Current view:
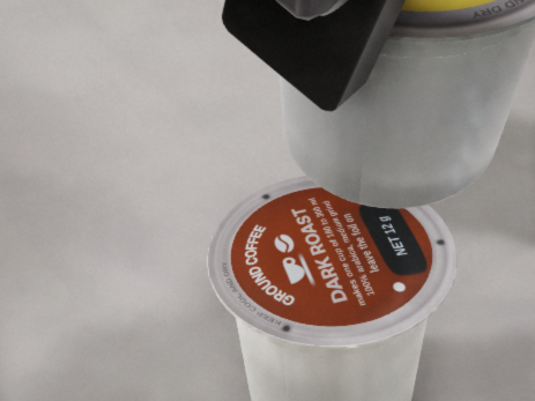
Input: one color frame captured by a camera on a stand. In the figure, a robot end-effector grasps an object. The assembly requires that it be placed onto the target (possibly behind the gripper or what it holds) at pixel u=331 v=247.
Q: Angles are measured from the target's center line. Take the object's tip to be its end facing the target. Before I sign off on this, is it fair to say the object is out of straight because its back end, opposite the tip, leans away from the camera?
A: No
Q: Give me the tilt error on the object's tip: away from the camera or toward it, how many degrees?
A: Away from the camera, 9°
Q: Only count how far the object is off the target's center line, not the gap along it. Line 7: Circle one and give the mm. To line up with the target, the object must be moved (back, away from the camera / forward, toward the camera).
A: Back, away from the camera, 6.8 mm
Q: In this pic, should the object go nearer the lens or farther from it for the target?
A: Farther
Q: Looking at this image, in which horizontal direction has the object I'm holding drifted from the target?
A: To the right.
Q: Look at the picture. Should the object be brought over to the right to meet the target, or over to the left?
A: left
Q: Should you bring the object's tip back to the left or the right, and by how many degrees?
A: The right, 3°
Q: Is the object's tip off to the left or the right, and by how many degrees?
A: The left, 3°
